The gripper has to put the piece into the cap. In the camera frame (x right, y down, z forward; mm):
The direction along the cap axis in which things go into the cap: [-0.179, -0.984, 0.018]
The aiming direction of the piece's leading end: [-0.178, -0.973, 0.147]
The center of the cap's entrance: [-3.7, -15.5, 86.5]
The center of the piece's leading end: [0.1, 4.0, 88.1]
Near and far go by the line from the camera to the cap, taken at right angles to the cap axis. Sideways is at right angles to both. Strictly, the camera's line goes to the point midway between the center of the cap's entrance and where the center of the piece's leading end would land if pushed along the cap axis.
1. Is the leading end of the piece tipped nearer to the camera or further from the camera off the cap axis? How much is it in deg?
7° further
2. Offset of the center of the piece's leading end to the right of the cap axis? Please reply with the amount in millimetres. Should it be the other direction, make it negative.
+0.3
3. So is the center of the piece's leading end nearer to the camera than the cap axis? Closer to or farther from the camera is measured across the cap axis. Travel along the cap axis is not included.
no
